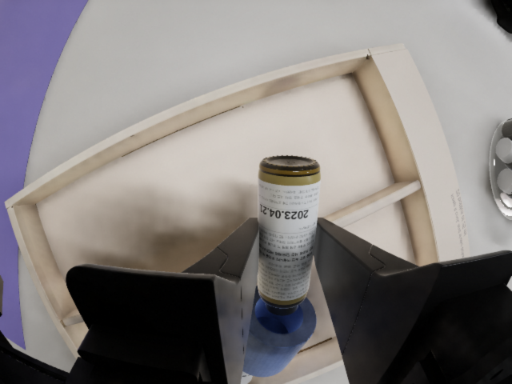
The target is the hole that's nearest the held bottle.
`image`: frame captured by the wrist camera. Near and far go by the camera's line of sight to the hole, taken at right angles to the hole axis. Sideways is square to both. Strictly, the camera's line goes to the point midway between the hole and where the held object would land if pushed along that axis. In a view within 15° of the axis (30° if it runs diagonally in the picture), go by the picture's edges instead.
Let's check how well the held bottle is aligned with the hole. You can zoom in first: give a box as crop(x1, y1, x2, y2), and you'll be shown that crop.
crop(160, 94, 450, 384)
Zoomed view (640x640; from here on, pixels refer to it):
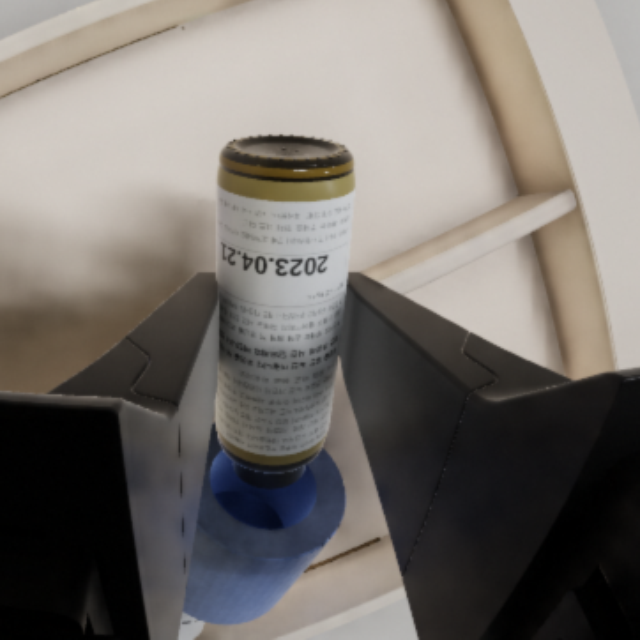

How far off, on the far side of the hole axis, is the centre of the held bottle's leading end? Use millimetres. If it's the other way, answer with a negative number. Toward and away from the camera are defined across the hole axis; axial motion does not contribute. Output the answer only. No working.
3

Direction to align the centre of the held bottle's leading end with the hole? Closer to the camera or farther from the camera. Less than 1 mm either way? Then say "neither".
Closer

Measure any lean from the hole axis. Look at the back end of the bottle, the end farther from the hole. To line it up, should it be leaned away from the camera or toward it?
Toward it
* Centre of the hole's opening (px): [264, 482]
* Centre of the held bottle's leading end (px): [269, 463]
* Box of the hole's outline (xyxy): [209, 439, 316, 529]
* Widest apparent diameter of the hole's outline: 110 px
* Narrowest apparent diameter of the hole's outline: 87 px
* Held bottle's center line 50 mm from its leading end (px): [282, 255]
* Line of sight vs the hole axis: 37°
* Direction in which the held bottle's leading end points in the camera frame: [0.00, 0.95, 0.32]
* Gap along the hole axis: 4 mm
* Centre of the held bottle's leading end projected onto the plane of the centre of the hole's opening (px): [264, 472]
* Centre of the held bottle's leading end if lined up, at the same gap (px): [268, 473]
